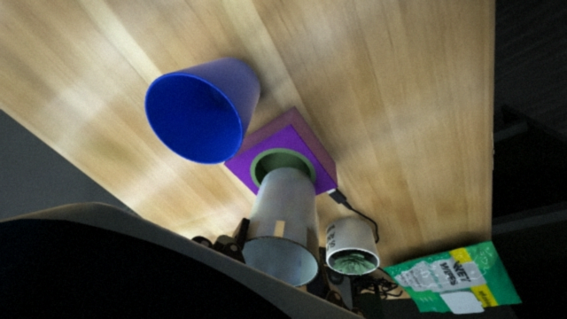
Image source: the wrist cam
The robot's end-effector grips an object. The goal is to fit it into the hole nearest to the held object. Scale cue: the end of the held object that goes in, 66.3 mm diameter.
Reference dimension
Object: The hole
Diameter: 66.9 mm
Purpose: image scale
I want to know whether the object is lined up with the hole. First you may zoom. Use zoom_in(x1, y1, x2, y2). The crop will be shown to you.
zoom_in(180, 100, 380, 300)
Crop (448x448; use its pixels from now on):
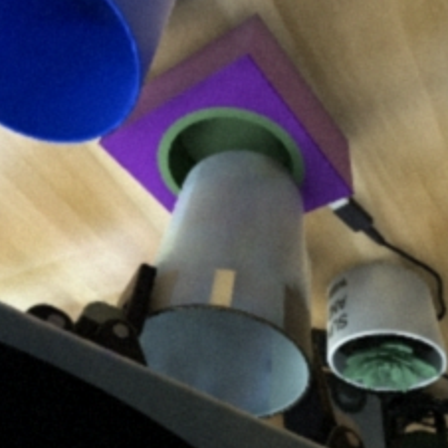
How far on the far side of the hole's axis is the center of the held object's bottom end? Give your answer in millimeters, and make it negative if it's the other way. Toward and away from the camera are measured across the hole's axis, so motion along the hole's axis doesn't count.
15.4
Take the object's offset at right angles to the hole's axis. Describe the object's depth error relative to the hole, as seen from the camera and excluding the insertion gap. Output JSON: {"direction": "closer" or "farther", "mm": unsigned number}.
{"direction": "farther", "mm": 15.4}
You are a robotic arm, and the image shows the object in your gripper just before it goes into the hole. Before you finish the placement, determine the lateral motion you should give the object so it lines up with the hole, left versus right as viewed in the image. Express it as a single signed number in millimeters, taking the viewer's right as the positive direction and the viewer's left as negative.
-9.5 mm
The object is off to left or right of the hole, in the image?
Right
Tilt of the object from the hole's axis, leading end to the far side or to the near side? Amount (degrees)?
far side, 5 degrees
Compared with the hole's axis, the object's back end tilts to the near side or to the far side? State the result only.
near side
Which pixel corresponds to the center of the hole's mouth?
[229, 168]
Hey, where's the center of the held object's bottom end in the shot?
[242, 197]
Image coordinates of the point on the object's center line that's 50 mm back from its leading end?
[231, 267]
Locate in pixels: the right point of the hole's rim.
[292, 180]
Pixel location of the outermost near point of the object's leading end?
[251, 149]
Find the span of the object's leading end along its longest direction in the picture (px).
116 px
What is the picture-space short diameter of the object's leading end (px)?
90 px
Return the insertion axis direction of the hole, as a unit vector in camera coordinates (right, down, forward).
[0.13, -0.59, 0.79]
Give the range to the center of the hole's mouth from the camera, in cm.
24.6 cm
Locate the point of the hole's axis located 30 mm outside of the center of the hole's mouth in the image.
[221, 210]
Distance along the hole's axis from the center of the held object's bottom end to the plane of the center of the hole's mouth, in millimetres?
3.3 mm
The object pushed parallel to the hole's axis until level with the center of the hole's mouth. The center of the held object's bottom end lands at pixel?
[243, 192]
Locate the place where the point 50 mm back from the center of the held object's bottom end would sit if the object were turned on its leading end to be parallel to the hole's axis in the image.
[230, 274]
